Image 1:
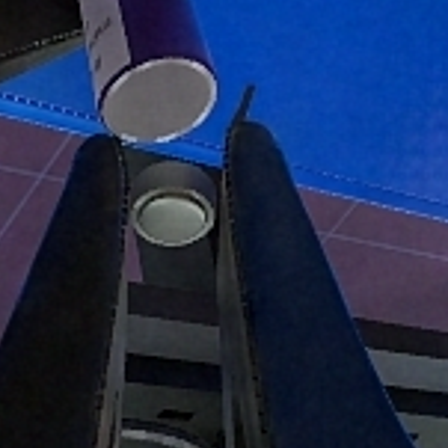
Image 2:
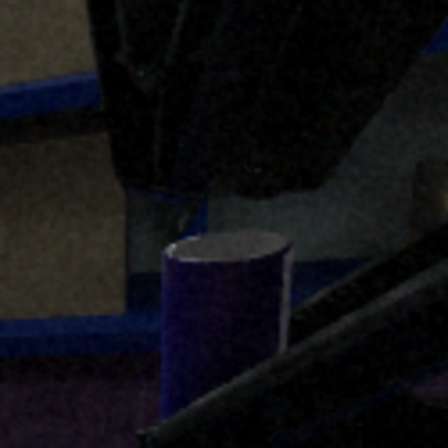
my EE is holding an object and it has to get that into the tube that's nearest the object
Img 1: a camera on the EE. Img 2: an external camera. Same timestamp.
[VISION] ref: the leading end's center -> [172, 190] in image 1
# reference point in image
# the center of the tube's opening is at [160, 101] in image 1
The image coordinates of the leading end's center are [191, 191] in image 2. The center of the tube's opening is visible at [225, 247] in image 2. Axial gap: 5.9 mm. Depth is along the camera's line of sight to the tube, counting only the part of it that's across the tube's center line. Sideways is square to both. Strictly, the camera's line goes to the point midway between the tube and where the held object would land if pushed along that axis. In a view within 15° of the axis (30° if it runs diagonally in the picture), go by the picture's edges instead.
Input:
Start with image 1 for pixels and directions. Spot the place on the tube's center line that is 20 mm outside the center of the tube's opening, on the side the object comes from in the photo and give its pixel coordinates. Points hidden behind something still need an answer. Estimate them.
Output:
[201, 289]
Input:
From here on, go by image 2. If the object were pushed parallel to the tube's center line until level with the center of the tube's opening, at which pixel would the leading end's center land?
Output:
[190, 238]
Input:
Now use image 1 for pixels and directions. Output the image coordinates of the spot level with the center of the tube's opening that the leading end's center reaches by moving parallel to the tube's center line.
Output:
[162, 141]
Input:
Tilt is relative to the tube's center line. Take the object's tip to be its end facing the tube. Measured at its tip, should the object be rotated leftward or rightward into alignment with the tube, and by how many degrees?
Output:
Leftward, 11°
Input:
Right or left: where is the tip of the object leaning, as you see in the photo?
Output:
right
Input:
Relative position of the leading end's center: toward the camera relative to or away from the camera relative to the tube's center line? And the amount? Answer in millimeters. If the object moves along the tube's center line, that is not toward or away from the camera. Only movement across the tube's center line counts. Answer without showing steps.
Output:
away, 6.3 mm
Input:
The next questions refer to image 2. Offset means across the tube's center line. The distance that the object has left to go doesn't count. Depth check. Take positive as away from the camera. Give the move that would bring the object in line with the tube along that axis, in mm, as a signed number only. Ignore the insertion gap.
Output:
-5.2
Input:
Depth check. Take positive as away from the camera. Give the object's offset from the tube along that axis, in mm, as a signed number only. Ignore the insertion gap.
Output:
+5.2
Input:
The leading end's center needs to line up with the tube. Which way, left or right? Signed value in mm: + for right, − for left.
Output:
3.6
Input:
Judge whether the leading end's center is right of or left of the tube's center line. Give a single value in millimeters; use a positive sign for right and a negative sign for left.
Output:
-3.6
